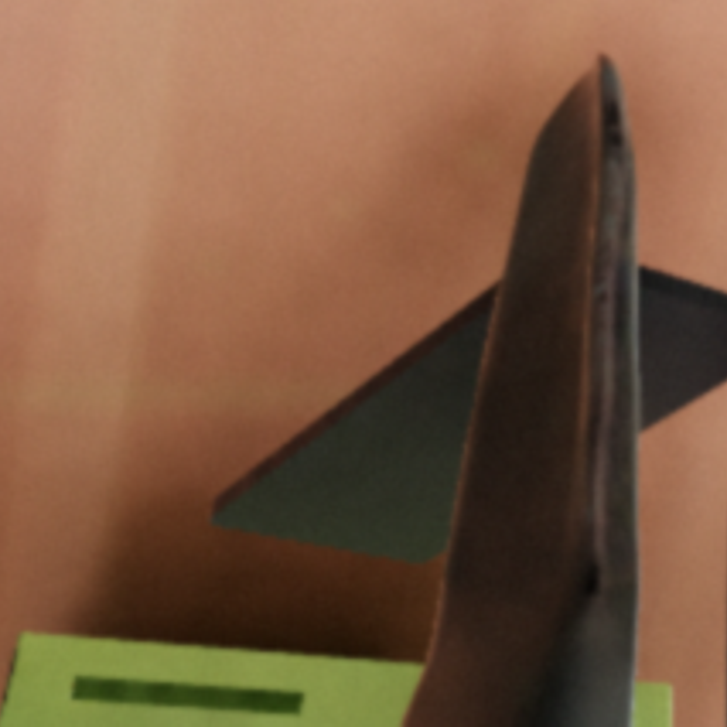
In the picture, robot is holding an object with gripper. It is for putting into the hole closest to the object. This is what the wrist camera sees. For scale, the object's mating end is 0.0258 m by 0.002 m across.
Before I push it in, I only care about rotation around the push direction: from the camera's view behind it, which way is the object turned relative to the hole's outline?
Counterclockwise
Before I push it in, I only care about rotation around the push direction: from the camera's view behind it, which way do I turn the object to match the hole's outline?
Clockwise
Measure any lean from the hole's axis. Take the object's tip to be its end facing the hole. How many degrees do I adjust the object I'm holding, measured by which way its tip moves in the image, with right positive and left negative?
17°
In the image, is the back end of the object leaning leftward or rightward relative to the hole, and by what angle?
Rightward, 17°
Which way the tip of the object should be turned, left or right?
It should be turned to the right.
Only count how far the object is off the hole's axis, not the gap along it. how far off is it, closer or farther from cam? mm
farther, 8 mm
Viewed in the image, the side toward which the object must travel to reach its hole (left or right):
Left
